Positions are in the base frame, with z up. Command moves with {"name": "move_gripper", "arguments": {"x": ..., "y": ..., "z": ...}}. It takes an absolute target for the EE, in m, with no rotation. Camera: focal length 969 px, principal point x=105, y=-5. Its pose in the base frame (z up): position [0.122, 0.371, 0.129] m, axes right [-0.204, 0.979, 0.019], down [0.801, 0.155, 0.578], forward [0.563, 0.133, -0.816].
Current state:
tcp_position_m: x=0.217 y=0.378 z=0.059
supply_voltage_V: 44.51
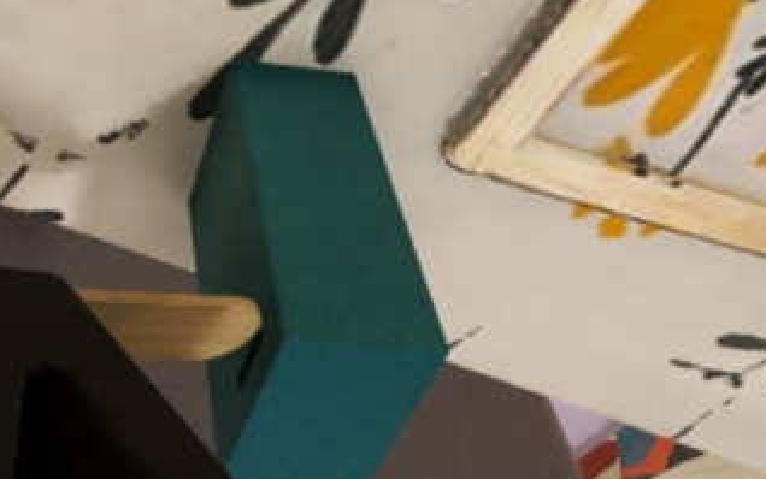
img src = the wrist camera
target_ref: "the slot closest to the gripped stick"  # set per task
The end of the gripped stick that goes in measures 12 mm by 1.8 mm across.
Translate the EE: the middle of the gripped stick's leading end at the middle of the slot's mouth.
{"name": "move_gripper", "arguments": {"x": 0.225, "y": 0.380, "z": 0.058}}
